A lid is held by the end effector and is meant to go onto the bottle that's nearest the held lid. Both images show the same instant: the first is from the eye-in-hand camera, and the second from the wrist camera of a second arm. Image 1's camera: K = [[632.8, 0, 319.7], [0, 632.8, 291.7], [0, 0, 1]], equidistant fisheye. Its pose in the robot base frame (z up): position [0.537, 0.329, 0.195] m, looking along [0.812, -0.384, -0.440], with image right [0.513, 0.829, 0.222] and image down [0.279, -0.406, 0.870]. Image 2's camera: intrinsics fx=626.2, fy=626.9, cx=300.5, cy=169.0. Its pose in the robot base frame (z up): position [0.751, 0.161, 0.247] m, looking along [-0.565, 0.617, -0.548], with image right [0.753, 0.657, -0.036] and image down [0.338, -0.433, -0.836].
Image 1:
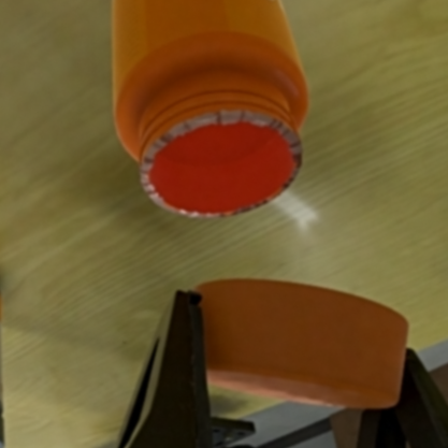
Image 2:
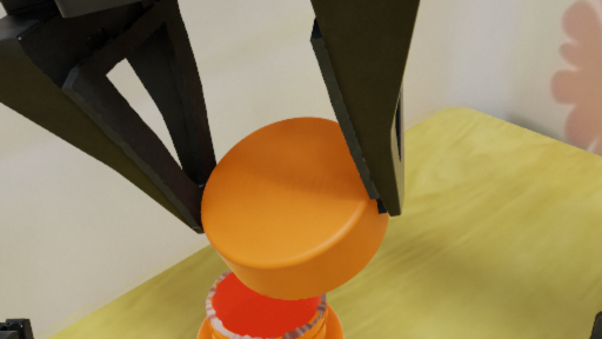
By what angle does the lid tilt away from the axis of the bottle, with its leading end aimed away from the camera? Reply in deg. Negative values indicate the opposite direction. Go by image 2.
+17
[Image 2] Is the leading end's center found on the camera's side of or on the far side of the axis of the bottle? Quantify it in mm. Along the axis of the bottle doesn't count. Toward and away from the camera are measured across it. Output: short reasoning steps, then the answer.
Image 2: leading end at [304, 221], bottle at [266, 296]
Image 1: leading end at [300, 311], bottle at [223, 171]
Let g be the gap along the axis, d the offset away from image 2's camera, and s the offset to the right in image 2
s ≈ 13.2 mm
In image 2 it looks 20.4 mm out along the axis: 0.71 g + 0.7 d - 0.03 s = 20.4
In image 1 it looks 34.6 mm out along the axis: 0.78 g - 0.61 d + 0.13 s = 34.6
Solving: g = 36.5 mm, d = -7.3 mm
=> camera's side, 7.3 mm
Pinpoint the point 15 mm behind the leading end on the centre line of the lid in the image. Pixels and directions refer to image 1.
[290, 376]
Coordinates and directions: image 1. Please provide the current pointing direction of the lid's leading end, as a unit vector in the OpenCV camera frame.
[0.15, -0.96, 0.26]
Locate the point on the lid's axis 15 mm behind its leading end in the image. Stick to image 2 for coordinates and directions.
[287, 191]
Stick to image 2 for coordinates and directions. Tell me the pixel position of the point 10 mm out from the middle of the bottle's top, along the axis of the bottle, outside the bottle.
[264, 274]
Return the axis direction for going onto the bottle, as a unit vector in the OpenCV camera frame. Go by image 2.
[0.04, 0.84, 0.55]
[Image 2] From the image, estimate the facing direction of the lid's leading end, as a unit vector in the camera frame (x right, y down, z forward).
[0.32, 0.59, 0.74]
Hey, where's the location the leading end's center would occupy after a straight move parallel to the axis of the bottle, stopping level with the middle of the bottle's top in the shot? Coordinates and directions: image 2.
[308, 309]
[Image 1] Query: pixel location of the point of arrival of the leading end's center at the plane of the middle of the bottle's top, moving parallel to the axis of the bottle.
[271, 187]
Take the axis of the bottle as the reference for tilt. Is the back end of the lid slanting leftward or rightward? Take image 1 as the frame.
It slants leftward.
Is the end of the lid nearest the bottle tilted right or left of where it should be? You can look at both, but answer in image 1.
right
